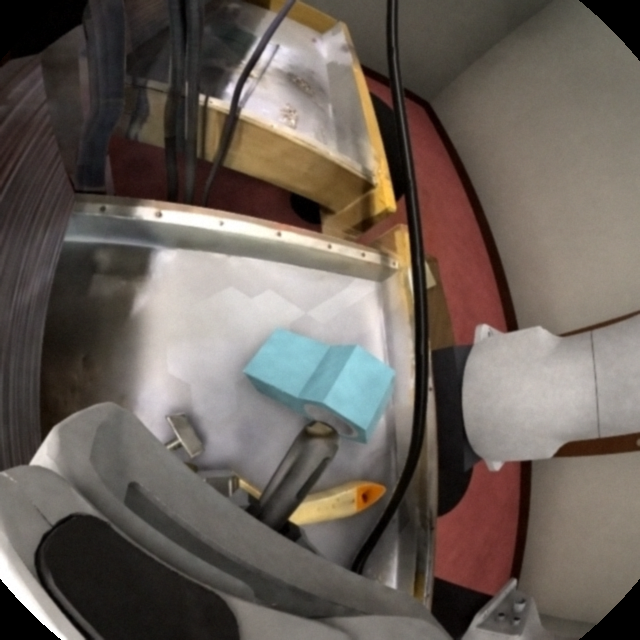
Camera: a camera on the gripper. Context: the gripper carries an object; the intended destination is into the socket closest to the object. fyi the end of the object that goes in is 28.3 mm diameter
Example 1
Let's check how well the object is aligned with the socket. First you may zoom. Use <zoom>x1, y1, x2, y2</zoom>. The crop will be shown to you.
<zoom>210, 360, 410, 560</zoom>
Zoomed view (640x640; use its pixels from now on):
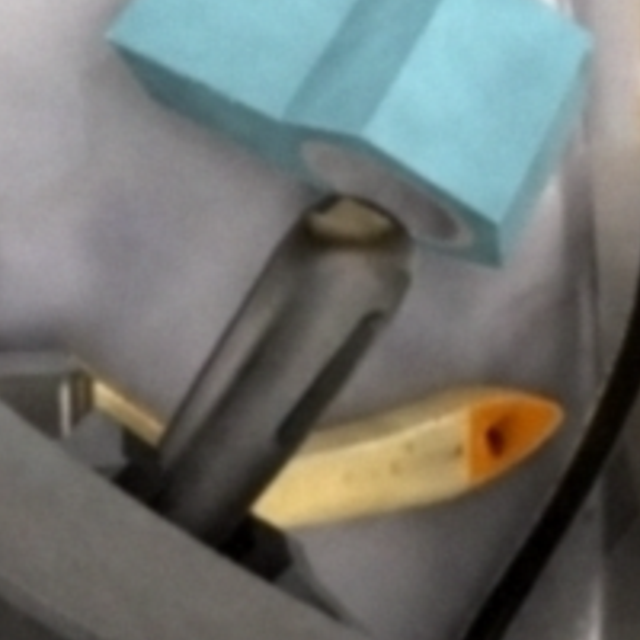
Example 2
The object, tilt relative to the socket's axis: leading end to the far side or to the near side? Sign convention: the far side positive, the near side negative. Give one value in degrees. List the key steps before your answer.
If it were straight, the object would be seen about 76° from end-on
It's seen about 76° from end-on
Its back end leans 76 - 76 = 0°
=> 0
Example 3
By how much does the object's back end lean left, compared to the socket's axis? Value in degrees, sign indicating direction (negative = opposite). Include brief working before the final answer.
Leading end at (380, 208)
50 mm back along its center line: (249, 410)
If it were straight, that would be at (253, 413)
The difference has a component of 4.7 px left
At about 5.14 px/mm, that's 4.7 / 5.14 = 0.9 mm
Its back end leans asin(0.9 / 50) = 1° that way, so its leading end points right
=> 1
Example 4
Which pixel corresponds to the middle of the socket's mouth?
(385, 197)
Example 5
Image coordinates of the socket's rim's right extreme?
(458, 238)
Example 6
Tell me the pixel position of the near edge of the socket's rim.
(396, 177)
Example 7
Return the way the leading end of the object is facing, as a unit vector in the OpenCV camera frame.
[0.51, -0.69, 0.50]
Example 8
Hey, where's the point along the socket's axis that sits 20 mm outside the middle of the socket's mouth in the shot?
(335, 280)
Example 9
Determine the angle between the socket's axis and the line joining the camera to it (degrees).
75
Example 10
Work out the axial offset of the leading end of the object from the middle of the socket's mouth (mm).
1.2
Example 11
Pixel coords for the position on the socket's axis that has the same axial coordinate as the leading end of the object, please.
(382, 202)
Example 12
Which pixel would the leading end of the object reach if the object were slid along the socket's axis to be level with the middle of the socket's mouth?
(383, 203)
